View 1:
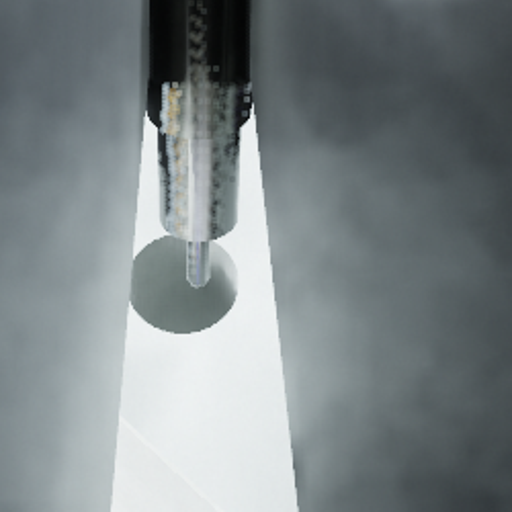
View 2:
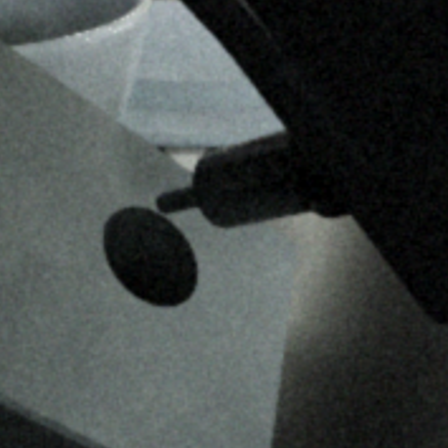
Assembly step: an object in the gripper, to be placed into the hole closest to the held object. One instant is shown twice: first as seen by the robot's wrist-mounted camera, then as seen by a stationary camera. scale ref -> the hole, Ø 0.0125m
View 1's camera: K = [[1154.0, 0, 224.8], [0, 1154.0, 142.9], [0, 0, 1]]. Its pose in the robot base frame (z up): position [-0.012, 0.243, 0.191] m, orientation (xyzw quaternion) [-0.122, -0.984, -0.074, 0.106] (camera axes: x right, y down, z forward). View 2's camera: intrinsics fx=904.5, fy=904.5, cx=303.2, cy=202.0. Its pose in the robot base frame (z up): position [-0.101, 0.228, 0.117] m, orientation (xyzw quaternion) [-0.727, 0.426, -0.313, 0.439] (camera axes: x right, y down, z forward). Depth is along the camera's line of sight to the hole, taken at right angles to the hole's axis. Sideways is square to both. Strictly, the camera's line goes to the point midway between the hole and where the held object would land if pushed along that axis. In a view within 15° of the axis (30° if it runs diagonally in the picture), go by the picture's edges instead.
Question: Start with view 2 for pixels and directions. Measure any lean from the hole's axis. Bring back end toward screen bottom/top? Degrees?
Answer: Toward screen top, 18°
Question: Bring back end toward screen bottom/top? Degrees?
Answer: Toward screen top, 18°
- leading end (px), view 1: [198, 284]
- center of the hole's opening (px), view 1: [182, 282]
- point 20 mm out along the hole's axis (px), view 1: [179, 185]
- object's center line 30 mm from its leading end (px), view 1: [200, 35]
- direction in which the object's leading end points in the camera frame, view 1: [-0.02, 0.81, 0.59]
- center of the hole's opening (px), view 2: [152, 255]
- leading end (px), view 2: [159, 204]
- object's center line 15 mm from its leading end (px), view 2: [264, 178]
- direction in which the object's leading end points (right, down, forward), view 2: [-0.77, 0.17, 0.62]
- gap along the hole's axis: 5.9 mm
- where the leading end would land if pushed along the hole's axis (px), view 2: [128, 231]
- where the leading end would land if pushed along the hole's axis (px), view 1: [198, 309]
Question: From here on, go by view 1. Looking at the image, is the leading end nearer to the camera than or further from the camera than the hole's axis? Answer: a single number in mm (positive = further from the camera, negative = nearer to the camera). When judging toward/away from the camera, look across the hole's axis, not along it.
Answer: -3.3
